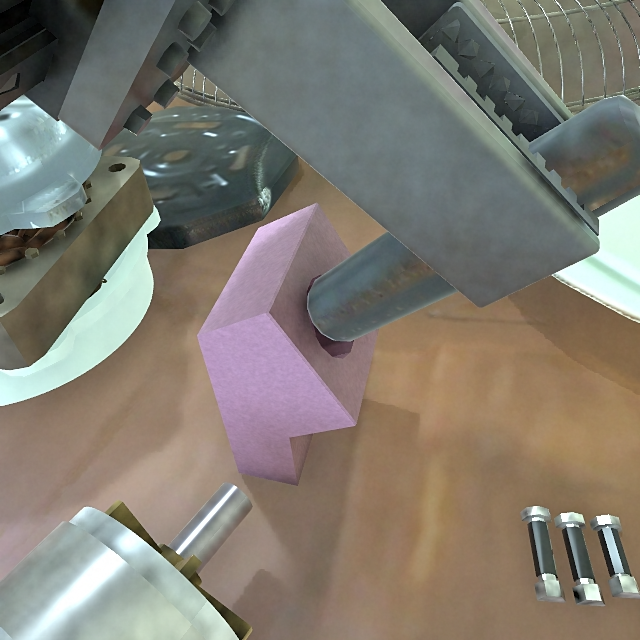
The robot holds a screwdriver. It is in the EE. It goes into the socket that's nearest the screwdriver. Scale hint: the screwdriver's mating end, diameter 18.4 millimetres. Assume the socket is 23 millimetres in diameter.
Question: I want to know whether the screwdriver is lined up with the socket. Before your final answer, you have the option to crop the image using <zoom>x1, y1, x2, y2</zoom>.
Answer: <zoom>240, 200, 470, 430</zoom>
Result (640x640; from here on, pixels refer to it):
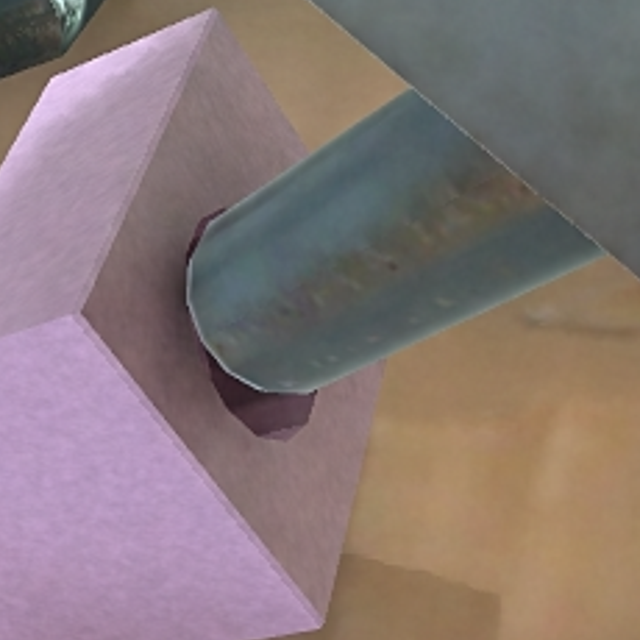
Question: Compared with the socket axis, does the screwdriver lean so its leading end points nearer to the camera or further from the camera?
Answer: further
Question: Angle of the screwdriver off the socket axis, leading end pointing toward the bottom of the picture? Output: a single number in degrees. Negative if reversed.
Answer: +9
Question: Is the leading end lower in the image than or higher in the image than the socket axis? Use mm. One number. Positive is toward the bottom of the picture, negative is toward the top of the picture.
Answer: -1.1
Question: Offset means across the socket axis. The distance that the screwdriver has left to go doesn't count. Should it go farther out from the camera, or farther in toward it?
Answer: Farther out from the camera, 4.2 mm.
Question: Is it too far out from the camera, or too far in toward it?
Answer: Too far in toward the camera, 4.2 mm.
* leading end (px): (248, 313)
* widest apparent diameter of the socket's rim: 238 px
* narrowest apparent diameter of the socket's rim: 118 px
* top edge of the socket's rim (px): (220, 207)
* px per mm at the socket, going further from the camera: 5.2
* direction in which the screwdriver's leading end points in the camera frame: [-0.62, 0.35, 0.70]
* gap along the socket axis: 1.9 mm
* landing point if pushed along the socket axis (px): (230, 318)
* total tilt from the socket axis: 17°
